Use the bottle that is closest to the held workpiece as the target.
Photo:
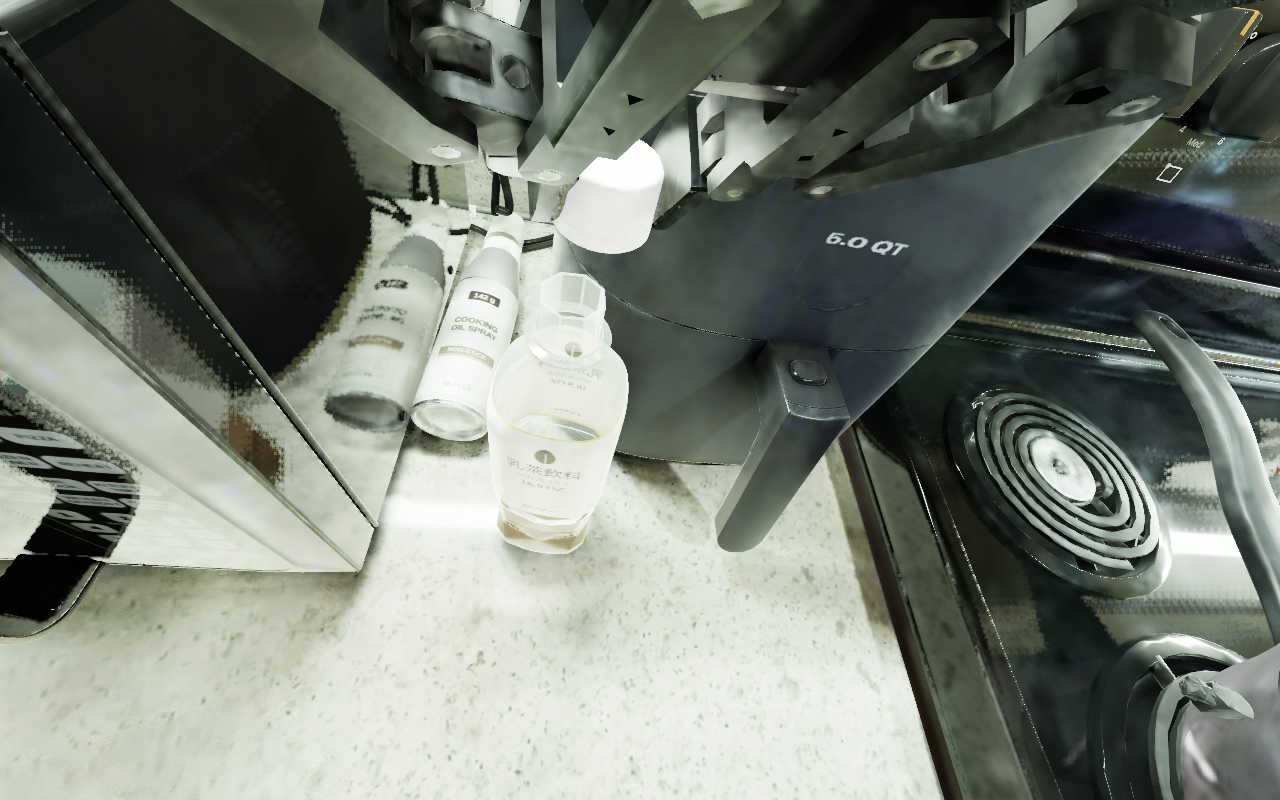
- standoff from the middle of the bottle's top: 31 mm

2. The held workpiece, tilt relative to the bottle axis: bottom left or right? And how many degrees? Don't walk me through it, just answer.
1 deg left
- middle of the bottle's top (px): x=573, y=295
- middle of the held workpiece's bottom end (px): x=601, y=220
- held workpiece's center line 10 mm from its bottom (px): x=607, y=189
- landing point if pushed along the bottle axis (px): x=589, y=296
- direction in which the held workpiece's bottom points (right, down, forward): [-0.23, 0.54, 0.81]
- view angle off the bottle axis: 46 deg

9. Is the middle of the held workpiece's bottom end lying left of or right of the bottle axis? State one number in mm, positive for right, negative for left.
5

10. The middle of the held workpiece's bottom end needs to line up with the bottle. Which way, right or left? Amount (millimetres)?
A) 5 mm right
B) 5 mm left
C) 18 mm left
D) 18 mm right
B

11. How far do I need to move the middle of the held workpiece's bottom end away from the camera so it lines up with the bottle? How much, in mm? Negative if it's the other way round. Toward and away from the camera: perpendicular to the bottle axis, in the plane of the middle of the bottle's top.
-1

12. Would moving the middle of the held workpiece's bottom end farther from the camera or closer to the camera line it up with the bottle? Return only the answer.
closer
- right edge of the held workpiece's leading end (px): x=649, y=230
